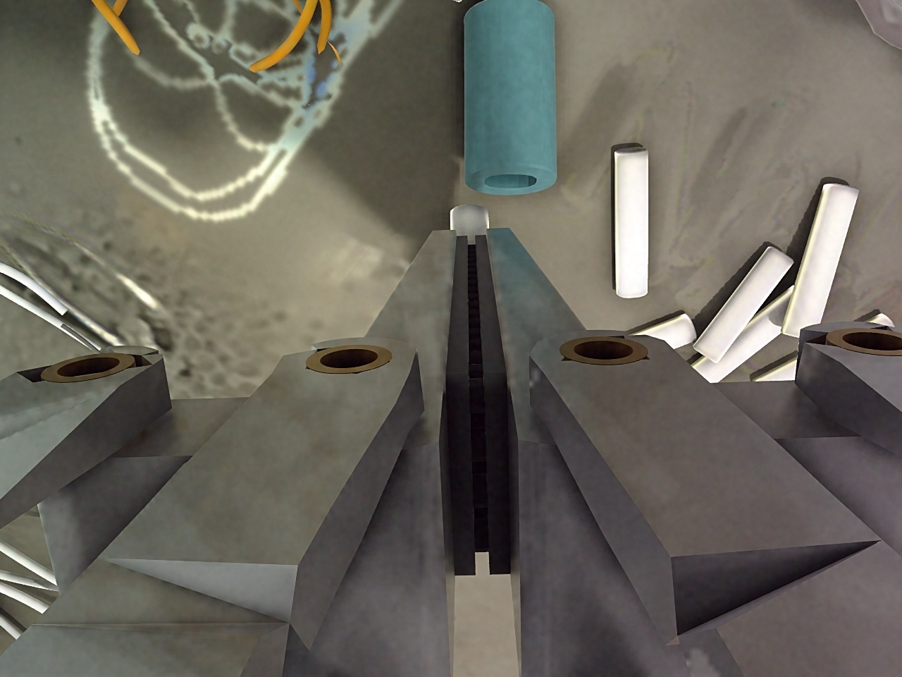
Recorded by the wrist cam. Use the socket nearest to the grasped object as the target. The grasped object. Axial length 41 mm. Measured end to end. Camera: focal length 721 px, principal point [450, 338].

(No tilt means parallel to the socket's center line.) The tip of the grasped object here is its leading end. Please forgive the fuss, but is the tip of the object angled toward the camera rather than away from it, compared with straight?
No
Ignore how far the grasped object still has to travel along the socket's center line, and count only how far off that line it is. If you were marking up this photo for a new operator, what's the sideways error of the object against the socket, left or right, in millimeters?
Left, 8 mm
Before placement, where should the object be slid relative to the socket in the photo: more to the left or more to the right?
It should be slid more to the right.
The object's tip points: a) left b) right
a
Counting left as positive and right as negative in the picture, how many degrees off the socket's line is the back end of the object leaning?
-2°
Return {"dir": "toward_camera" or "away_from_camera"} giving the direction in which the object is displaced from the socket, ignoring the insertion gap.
{"dir": "away_from_camera"}
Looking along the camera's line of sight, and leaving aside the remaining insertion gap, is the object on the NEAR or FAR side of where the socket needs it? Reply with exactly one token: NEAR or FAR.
FAR
